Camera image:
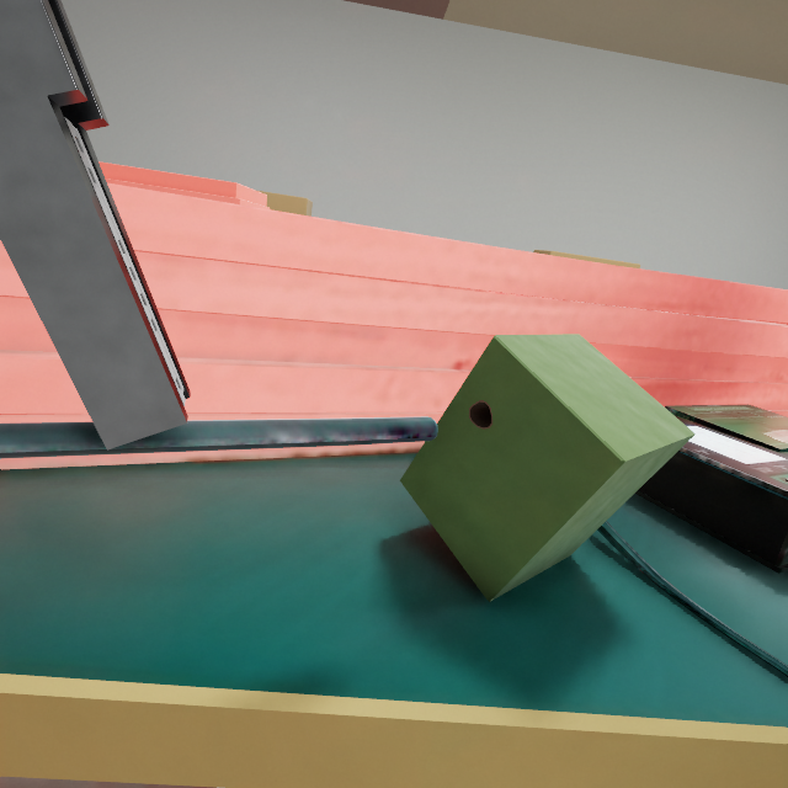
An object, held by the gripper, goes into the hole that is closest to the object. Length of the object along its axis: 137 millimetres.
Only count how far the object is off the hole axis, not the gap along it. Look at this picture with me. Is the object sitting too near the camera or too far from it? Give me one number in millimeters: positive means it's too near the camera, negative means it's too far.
+8.3 mm
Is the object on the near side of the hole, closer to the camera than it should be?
Yes
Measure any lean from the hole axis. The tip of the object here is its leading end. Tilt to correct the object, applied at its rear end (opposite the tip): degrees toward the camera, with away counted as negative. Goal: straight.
10°
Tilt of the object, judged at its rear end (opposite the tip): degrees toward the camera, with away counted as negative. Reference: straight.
-10°
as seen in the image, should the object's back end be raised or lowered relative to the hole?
it should be lowered.
